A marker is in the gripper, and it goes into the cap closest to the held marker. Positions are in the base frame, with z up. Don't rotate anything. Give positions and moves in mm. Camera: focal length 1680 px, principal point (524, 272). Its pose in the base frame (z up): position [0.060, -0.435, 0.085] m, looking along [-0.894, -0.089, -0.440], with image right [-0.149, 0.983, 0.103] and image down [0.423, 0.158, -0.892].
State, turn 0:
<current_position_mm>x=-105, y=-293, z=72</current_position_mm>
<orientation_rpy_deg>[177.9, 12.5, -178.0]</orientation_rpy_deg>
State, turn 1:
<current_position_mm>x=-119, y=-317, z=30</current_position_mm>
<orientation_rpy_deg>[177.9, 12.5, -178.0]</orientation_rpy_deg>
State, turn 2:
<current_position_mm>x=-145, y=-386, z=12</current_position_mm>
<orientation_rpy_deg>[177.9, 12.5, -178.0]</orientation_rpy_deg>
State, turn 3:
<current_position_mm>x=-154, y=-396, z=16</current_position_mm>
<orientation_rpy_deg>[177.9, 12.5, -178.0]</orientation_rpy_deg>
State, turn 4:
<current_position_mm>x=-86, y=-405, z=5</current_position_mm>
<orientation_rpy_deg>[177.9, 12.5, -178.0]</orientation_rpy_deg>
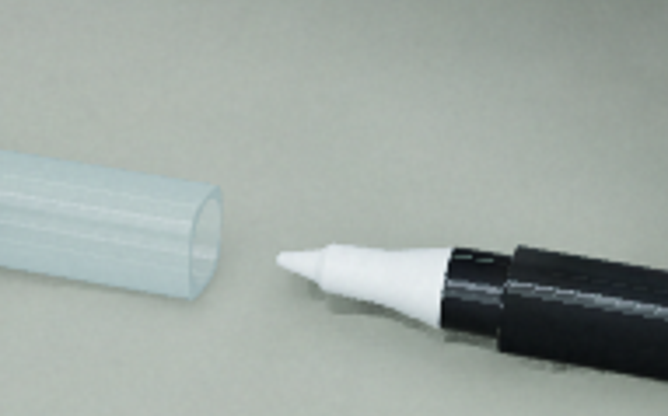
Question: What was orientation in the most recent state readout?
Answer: [177.9, 12.5, -178.0]
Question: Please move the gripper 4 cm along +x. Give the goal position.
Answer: x=-46, y=-405, z=5
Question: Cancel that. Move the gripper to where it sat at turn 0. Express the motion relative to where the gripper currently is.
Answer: x=-19, y=112, z=67
